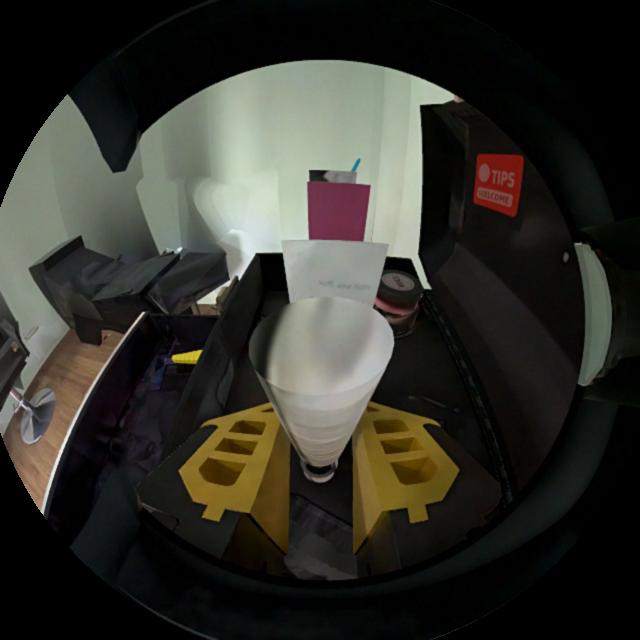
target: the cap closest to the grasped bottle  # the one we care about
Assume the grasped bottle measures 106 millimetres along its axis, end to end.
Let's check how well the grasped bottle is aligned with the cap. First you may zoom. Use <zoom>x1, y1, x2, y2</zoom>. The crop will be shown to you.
<zoom>270, 390, 370, 490</zoom>
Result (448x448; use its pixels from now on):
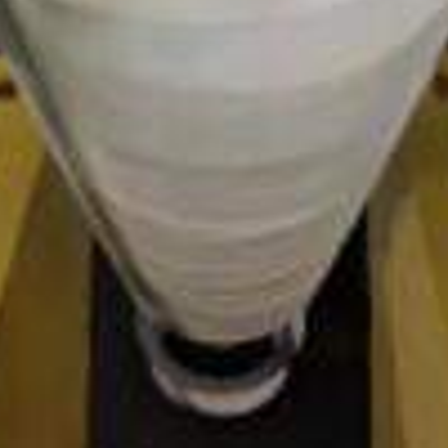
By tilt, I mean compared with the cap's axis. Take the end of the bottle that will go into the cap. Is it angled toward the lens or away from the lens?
Away from the lens
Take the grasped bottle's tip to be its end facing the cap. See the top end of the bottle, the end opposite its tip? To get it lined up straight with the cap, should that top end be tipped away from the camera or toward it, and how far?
Away from the camera, 4 degrees.
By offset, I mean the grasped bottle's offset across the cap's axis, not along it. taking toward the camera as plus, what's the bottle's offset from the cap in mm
-1.8 mm
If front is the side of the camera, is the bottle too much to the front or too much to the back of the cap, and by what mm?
Too much to the back, 1.8 mm.
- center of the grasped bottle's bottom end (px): [220, 289]
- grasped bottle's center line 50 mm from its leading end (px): [224, 167]
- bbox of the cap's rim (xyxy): [153, 258, 287, 378]
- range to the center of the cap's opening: 15.5 cm
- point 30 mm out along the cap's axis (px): [224, 249]
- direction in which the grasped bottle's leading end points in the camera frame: [-0.01, 0.72, 0.69]
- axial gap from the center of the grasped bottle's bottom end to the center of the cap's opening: 8.3 mm
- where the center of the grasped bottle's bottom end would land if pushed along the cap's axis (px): [219, 305]
